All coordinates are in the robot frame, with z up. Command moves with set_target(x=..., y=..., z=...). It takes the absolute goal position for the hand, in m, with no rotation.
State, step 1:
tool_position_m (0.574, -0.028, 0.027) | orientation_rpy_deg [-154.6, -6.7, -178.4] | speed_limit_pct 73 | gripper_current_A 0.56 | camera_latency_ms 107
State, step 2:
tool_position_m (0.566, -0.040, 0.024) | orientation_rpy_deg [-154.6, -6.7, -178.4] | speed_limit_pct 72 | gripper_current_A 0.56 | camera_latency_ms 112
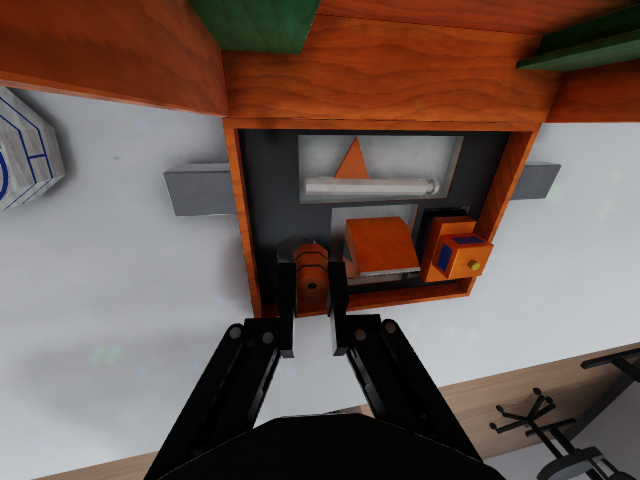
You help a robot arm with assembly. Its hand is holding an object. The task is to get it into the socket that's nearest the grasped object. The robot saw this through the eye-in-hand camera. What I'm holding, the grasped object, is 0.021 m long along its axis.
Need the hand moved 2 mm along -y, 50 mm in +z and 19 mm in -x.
set_target(x=0.547, y=-0.042, z=0.074)
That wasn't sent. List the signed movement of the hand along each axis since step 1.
(-0.008, -0.012, -0.003)
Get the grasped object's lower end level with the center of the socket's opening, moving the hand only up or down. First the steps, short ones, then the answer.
Now at (0.566, -0.040, 0.024)
Move by (0.000, 0.000, -0.004)
x: 0.566 + 0.000 = 0.566
y: -0.040 + 0.000 = -0.040
z: 0.024 - 0.004 = 0.020
Final answer: set_target(x=0.566, y=-0.040, z=0.020)
